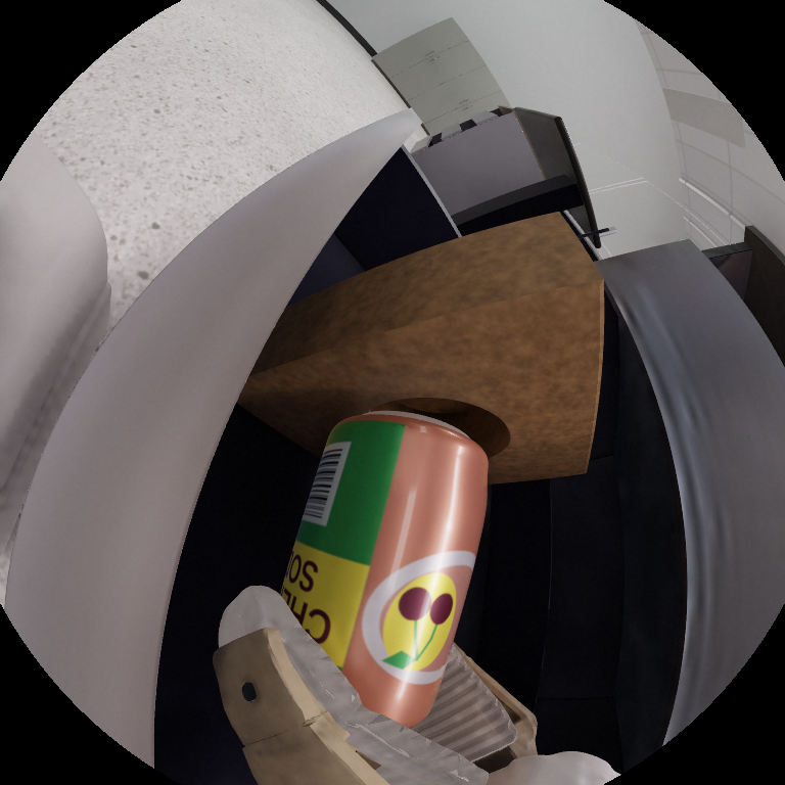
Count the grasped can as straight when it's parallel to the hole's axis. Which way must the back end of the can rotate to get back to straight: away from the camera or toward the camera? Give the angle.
Toward the camera, 4°
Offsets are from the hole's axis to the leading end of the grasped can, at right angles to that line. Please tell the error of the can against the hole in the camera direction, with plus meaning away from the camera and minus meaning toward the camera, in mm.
-12.7 mm
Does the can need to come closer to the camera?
No.
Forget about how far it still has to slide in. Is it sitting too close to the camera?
Yes
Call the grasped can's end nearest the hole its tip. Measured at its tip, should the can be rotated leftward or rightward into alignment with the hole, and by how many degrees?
Leftward, 6°
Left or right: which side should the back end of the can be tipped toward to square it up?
Right
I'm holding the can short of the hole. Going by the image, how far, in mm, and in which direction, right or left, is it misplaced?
9.5 mm, left
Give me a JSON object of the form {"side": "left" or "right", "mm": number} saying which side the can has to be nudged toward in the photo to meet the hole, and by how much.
{"side": "right", "mm": 9.5}
